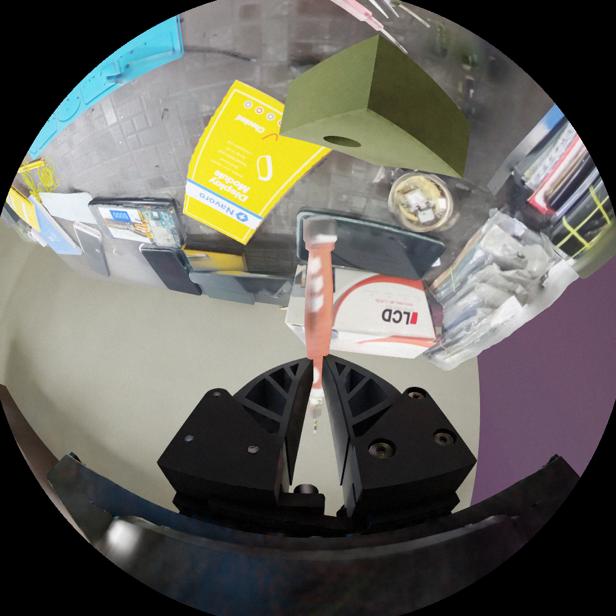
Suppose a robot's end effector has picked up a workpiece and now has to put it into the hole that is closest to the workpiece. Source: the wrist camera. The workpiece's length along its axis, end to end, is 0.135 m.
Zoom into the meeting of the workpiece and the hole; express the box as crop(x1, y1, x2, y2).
crop(200, 100, 470, 370)
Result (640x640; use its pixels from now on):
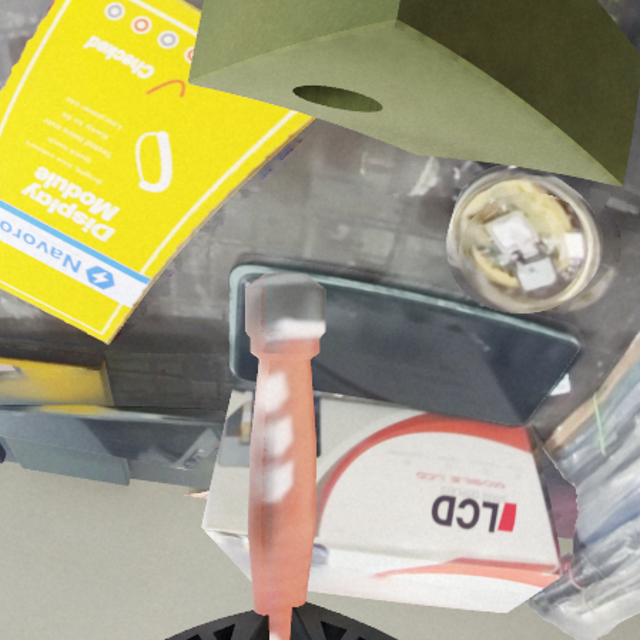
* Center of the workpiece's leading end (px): [286, 274]
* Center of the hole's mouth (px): [338, 99]
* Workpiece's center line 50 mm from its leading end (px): [281, 524]
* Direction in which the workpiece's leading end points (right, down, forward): [0.01, -0.95, -0.32]
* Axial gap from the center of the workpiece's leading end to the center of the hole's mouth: 35 mm
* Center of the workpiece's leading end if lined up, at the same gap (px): [303, 279]
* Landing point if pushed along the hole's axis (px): [318, 99]

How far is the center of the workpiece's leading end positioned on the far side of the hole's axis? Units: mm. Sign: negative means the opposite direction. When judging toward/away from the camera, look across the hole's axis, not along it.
4

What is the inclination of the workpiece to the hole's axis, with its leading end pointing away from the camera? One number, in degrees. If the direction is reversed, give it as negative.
11

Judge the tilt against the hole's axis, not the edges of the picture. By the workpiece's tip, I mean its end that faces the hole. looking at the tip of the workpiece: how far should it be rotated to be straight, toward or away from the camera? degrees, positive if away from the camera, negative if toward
-11°

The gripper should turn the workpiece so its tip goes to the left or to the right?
So the tip goes to the right.

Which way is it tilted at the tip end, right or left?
left

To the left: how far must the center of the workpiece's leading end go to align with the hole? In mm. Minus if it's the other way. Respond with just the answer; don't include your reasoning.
-3

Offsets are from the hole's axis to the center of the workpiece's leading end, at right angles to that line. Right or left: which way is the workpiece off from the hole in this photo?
It's off to the left.
